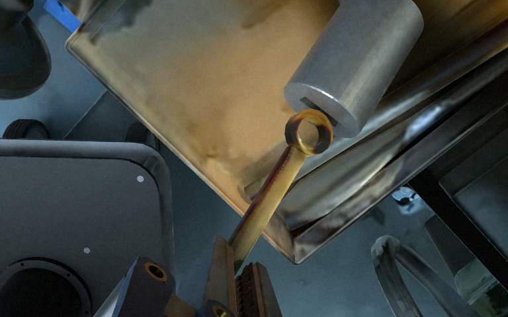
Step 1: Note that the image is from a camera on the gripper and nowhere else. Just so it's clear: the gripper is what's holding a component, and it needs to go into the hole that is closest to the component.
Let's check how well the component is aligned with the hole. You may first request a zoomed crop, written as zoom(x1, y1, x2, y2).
zoom(180, 80, 380, 280)
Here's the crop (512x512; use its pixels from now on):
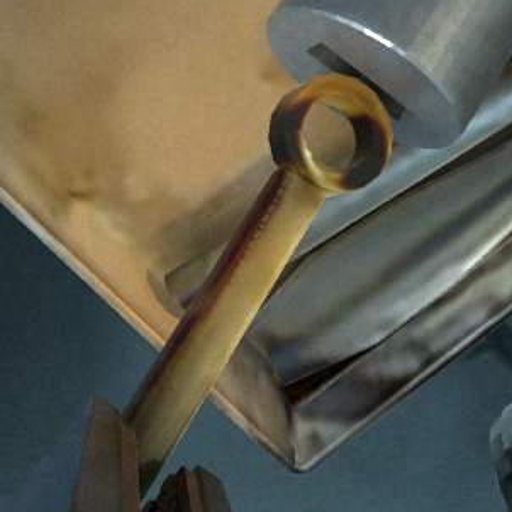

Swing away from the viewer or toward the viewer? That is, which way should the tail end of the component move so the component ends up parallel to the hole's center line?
away

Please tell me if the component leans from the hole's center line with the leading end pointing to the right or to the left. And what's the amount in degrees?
1° left

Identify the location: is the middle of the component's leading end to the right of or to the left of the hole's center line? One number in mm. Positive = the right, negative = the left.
0.4

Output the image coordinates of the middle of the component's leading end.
(358, 90)

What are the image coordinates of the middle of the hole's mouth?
(360, 82)

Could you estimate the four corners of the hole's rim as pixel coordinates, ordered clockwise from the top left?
(305, 50), (321, 41), (416, 115), (397, 121)

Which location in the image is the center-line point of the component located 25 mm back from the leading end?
(282, 215)

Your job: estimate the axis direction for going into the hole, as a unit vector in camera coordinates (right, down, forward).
[0.54, -0.81, 0.23]

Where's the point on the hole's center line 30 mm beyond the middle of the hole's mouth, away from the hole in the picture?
(261, 234)

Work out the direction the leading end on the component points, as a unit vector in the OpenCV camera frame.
[0.51, -0.80, 0.31]

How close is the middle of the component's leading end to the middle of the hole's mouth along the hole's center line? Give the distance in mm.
1.1 mm

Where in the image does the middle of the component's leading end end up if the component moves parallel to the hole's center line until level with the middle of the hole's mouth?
(361, 84)

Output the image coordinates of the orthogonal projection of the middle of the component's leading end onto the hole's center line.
(356, 88)
